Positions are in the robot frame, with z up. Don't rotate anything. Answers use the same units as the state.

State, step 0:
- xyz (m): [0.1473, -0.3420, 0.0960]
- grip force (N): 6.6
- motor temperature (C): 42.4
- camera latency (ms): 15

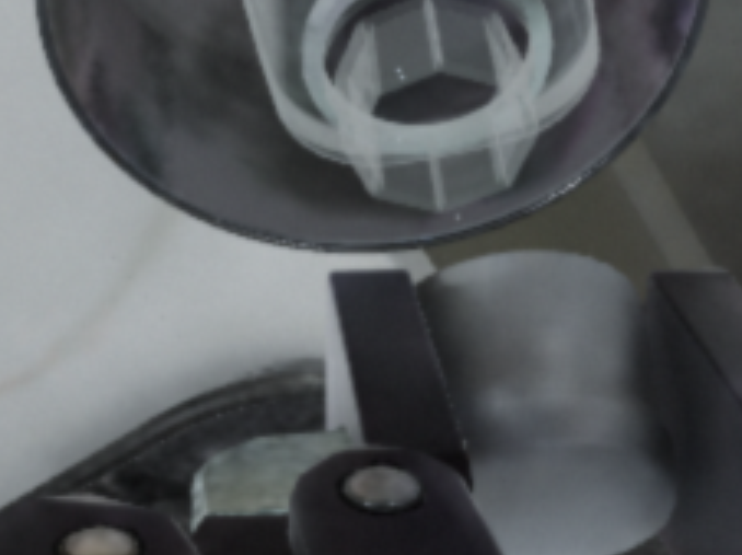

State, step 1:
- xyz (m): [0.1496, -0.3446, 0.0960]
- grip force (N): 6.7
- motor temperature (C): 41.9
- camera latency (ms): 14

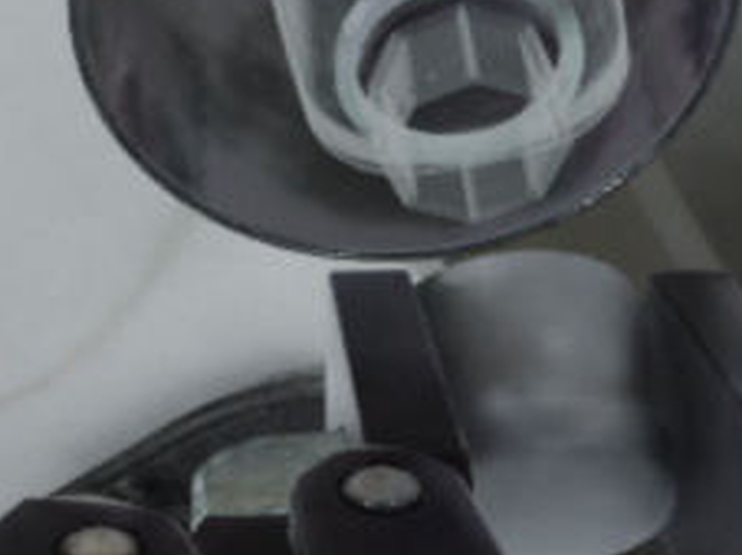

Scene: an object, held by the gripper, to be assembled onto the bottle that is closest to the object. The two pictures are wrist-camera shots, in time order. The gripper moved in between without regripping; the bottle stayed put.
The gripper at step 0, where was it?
[0.1473, -0.3420, 0.0960]
